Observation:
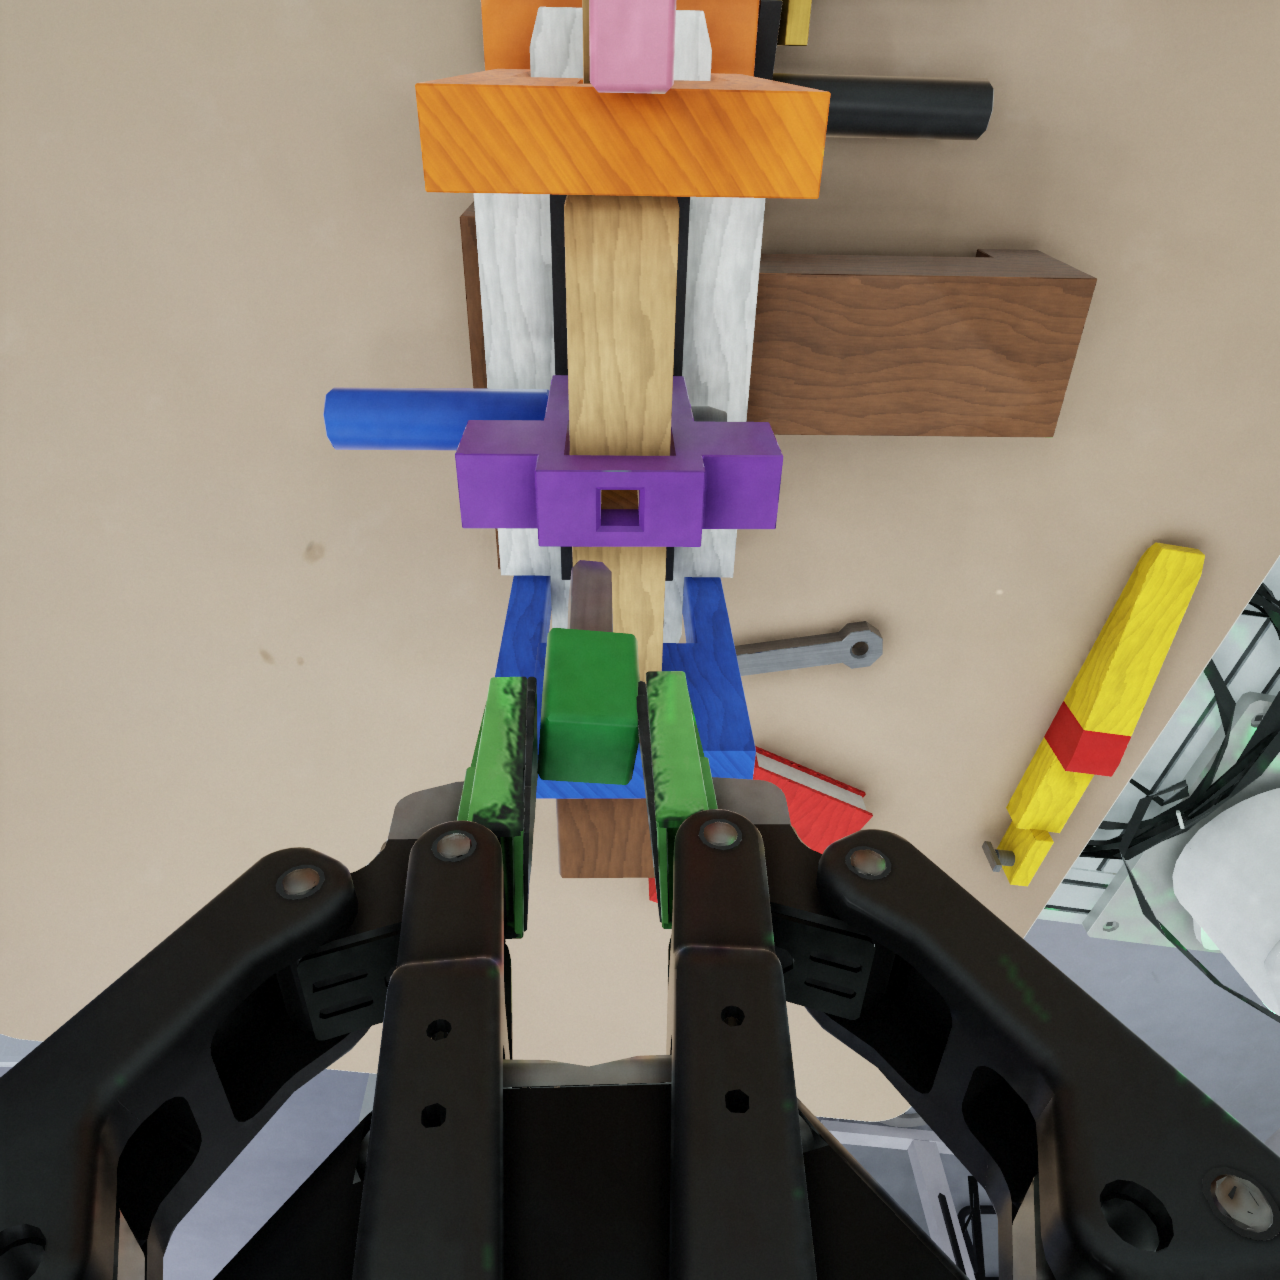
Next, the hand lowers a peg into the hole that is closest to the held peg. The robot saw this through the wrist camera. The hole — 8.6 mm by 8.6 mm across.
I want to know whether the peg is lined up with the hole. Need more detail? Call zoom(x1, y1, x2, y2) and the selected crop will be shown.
zoom(420, 420, 700, 700)
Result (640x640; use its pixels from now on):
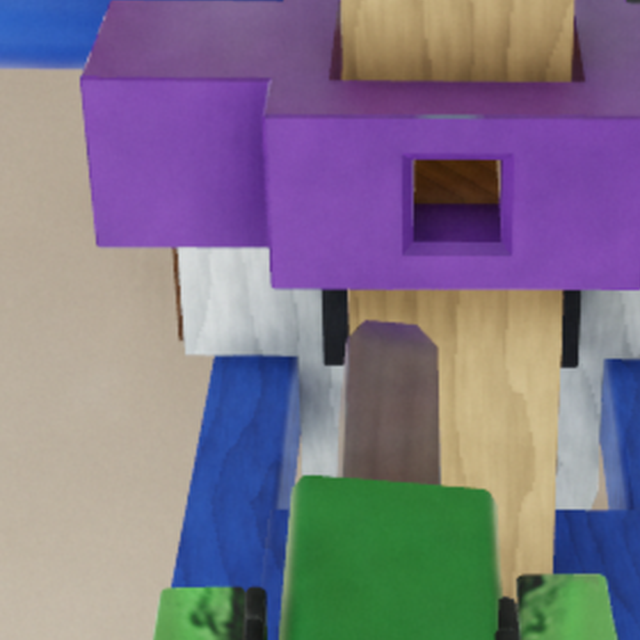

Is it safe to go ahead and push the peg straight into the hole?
Not yet. Swing the peg's back end 7° toward the viewer, pivoting on its leading end. Twist it 7° anticlockwise, as seen from its back end. Move the peg 6.2 mm to the right and 7.1 mm toward the viewer. Then guide it straight in.

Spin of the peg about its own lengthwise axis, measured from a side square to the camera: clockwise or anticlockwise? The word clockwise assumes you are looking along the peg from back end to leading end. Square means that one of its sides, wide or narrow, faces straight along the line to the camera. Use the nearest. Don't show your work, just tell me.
clockwise
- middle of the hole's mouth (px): [457, 205]
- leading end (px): [388, 343]
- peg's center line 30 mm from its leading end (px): [386, 563]
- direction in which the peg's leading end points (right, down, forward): [-0.04, -0.64, 0.77]
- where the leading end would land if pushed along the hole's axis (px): [391, 272]
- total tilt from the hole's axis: 7°
